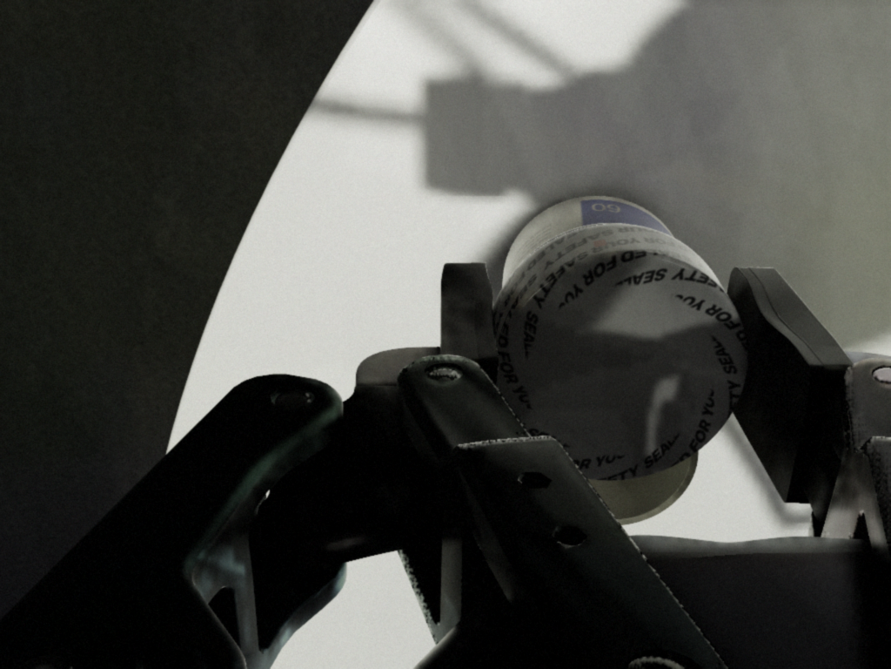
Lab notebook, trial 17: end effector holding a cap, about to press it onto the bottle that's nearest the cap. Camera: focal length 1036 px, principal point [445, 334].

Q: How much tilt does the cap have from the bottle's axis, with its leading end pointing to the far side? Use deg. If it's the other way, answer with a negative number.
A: 1
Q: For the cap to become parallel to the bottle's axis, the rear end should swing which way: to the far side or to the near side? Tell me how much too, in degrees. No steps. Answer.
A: 1° to the far side
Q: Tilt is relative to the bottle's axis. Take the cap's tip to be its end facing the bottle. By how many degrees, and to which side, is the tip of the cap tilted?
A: 6° to the left
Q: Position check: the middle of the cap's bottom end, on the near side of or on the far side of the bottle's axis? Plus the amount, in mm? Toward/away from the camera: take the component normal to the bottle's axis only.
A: 31.6 mm to the near side
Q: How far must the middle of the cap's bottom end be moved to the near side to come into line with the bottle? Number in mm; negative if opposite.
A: -31.6
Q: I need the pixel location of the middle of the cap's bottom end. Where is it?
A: [602, 326]
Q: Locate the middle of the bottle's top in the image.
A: [610, 456]
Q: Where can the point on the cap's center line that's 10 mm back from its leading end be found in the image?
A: [612, 352]
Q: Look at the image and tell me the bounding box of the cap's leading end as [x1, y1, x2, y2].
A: [494, 222, 712, 421]
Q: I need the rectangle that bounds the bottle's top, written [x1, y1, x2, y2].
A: [523, 381, 698, 526]
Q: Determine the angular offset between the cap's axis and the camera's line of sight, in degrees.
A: 26
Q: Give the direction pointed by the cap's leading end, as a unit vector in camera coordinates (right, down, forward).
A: [-0.02, -0.42, 0.91]
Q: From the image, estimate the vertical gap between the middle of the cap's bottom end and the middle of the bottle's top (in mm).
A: 7.6
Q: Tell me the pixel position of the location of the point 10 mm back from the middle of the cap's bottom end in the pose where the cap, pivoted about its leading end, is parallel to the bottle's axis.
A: [605, 354]
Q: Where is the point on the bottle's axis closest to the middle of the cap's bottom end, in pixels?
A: [612, 480]
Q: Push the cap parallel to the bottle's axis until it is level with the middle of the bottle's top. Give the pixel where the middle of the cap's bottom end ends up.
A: [600, 306]
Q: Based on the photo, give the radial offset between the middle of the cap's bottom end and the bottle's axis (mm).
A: 31.6
